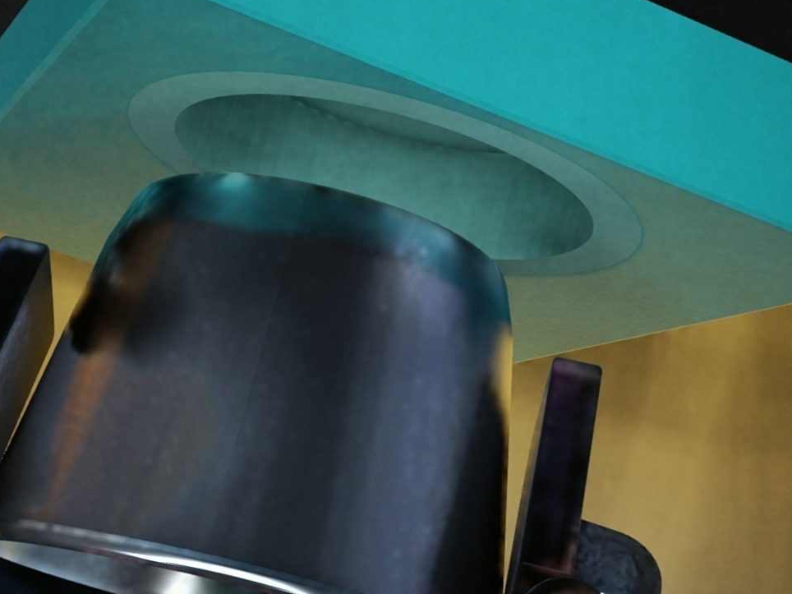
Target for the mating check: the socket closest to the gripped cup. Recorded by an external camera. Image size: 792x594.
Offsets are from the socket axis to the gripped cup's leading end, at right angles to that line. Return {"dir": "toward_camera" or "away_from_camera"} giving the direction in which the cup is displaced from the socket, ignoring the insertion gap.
{"dir": "toward_camera"}
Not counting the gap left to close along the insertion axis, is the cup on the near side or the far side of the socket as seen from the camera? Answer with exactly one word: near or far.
near
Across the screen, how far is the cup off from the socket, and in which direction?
6.7 mm to the left
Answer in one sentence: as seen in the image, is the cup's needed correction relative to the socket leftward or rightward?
Its needed correction is rightward.
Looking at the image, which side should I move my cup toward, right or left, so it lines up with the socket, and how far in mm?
Right, 6.7 mm
